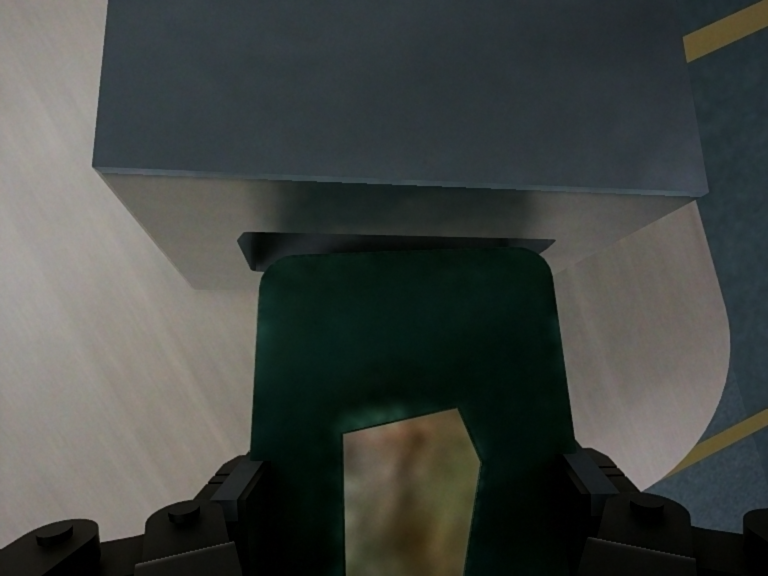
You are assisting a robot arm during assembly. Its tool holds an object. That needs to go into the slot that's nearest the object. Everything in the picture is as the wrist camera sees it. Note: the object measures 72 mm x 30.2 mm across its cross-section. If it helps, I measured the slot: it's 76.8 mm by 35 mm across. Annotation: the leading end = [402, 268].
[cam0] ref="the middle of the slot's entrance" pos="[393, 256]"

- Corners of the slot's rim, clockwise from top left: [234, 231], [563, 239], [507, 275], [247, 271]
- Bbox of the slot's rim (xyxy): [234, 231, 563, 275]
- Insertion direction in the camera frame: [-0.03, -0.98, 0.22]
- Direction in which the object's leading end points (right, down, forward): [-0.02, -0.94, 0.35]
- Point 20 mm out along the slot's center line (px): [396, 333]
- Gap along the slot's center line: 2 mm
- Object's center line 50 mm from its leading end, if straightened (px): [409, 466]
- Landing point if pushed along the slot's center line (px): [402, 260]
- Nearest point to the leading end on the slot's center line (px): [393, 265]

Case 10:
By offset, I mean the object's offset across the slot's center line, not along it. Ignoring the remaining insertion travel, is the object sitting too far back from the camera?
Yes.

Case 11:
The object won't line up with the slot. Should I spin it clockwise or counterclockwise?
Spin it 12.7° clockwise.

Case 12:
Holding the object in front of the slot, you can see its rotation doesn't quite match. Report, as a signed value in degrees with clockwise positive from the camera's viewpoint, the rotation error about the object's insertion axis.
-12.7 degrees

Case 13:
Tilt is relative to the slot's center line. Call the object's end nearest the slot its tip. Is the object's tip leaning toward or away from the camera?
It's leaning away from the camera.

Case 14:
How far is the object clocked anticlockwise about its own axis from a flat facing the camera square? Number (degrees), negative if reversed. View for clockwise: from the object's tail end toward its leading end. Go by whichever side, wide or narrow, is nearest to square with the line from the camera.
+1.0

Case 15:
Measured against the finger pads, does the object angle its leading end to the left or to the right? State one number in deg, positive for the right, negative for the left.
-0.3
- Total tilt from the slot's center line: 7.9°
